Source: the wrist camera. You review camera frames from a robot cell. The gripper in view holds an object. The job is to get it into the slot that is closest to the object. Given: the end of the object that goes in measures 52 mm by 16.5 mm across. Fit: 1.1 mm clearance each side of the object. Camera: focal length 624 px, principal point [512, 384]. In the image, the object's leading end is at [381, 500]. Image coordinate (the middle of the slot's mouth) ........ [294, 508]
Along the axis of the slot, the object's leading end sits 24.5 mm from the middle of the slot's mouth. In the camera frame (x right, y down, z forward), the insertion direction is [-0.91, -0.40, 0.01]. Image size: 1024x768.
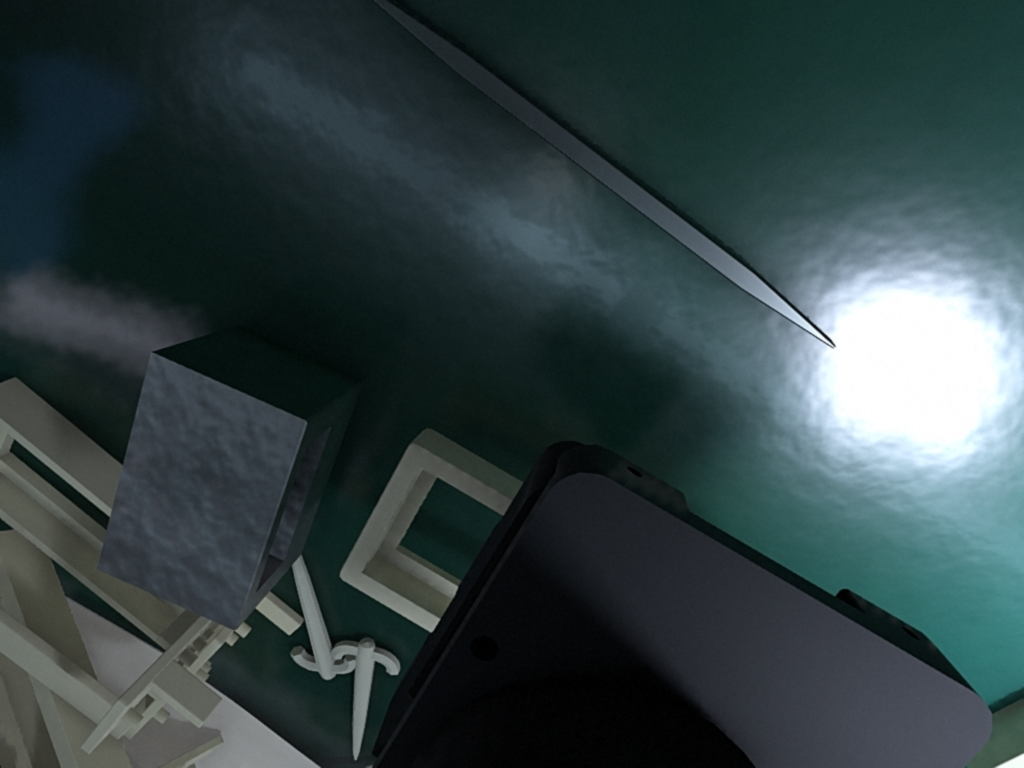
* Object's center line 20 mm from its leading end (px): [436, 533]
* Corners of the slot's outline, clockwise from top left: [306, 446], [331, 425], [283, 561], [255, 593]
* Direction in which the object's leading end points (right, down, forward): [-0.86, -0.50, 0.02]
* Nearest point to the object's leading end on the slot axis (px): [364, 540]
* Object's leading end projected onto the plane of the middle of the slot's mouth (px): [310, 469]

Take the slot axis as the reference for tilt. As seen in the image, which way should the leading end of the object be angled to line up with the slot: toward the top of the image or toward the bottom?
bottom

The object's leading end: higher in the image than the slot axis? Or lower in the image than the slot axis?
Higher

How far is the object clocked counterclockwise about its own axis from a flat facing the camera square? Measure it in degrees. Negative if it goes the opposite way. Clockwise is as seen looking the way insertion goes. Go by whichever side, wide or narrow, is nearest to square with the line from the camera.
+29

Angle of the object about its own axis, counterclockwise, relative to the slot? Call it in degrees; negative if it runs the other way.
-3

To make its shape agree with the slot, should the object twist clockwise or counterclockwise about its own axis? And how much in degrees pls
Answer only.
3° counterclockwise

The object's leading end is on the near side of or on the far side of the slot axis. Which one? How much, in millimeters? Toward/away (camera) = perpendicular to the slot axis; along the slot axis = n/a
4.8 mm to the near side
